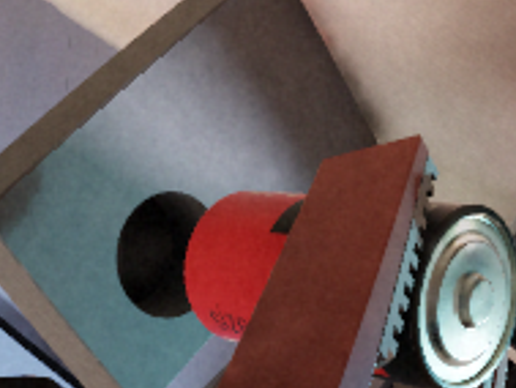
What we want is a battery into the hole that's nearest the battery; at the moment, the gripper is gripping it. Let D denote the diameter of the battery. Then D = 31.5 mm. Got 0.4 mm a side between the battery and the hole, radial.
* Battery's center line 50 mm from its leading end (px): (436, 295)
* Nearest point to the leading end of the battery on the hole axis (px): (276, 270)
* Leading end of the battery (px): (243, 265)
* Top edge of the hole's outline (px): (180, 191)

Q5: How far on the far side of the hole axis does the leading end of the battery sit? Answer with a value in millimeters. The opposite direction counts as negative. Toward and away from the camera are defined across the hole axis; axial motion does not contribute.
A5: -9.3
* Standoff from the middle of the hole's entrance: 40.3 mm

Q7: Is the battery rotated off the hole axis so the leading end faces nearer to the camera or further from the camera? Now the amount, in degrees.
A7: Nearer, 1°
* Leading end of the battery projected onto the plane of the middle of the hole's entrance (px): (140, 250)
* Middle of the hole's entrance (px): (171, 255)
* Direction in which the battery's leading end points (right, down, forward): [-0.66, -0.03, 0.75]
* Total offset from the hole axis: 9.3 mm
